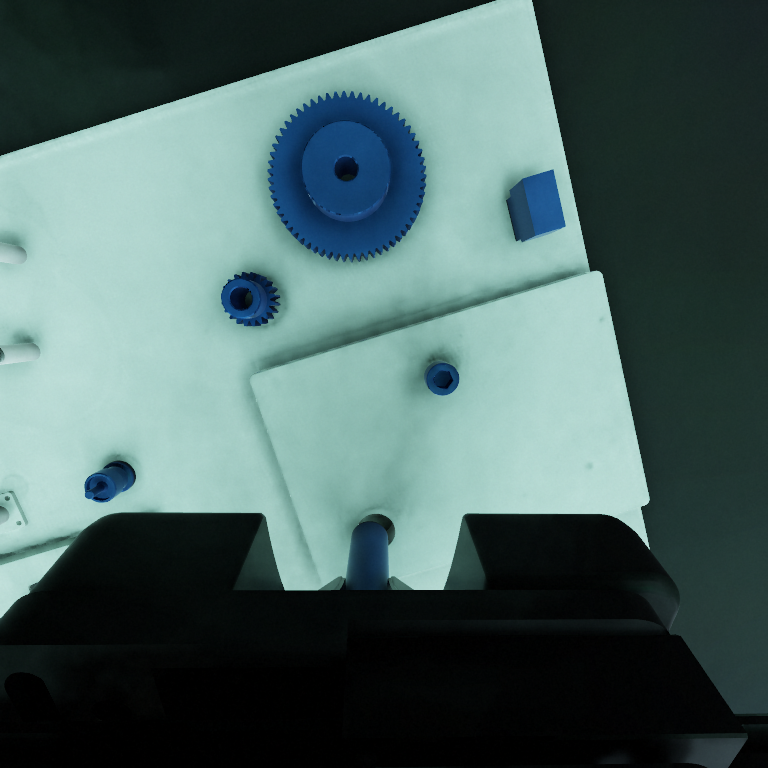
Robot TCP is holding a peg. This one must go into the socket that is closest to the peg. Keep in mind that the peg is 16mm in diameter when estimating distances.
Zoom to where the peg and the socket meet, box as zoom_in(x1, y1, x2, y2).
zoom_in(310, 480, 440, 610)
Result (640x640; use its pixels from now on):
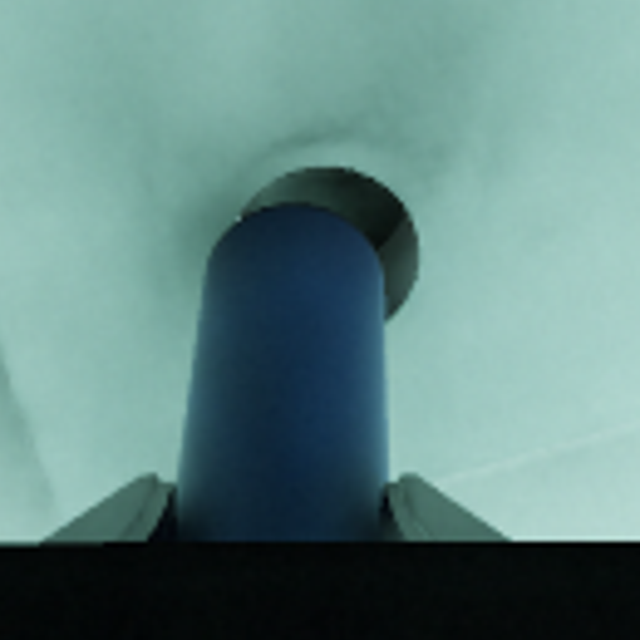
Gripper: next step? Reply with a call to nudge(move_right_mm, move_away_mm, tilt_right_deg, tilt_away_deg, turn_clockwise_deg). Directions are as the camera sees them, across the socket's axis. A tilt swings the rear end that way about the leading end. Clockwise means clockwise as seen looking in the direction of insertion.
nudge(2.7, -1.8, 1, 0, 0)
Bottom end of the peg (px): [293, 284]
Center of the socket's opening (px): [324, 256]
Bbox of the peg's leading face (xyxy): [203, 200, 383, 368]
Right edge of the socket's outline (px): [419, 254]
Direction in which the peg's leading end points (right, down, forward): [-0.01, -0.15, 0.99]
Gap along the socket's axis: 1.5 mm
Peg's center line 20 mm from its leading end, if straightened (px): [293, 413]
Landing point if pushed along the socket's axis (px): [293, 276]
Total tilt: 1°
